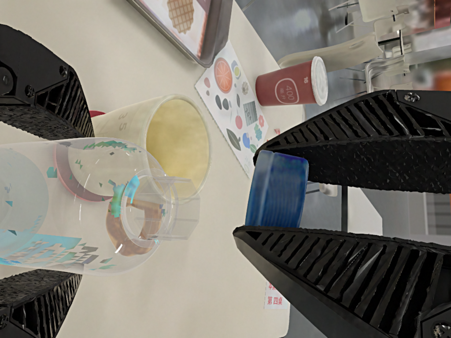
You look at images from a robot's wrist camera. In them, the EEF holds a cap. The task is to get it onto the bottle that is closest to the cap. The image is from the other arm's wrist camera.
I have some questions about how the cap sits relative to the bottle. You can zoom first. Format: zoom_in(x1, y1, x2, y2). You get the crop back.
zoom_in(150, 110, 350, 310)
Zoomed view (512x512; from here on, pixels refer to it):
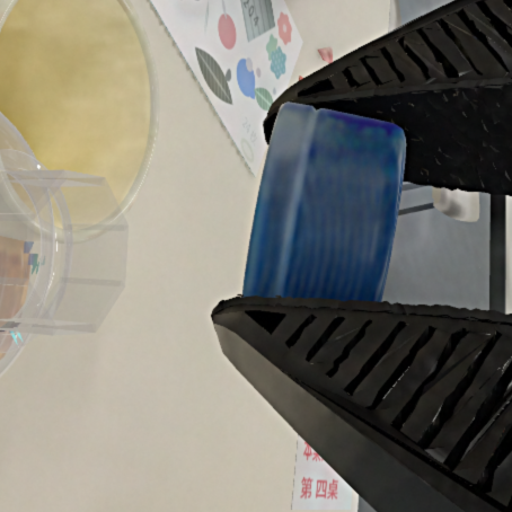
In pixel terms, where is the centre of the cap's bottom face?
(263, 214)
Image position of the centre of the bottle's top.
(80, 252)
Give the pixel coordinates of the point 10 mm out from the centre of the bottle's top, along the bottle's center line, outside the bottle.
(134, 254)
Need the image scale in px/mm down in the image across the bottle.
6.7
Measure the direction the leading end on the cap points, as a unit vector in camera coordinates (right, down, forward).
[-0.97, -0.17, 0.17]
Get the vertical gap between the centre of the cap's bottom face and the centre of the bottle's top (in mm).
29 mm
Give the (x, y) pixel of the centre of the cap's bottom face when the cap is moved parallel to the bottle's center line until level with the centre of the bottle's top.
(94, 213)
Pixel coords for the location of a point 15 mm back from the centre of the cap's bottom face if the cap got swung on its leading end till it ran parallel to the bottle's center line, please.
(369, 214)
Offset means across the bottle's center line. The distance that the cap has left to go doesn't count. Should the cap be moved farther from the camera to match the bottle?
No
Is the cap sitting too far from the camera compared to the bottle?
Yes
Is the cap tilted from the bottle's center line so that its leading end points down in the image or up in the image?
up
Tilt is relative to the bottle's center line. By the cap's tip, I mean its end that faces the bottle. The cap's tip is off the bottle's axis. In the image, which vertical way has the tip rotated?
Up
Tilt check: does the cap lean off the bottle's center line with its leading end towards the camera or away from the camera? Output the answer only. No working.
towards
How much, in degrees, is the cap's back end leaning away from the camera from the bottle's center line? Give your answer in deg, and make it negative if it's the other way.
23
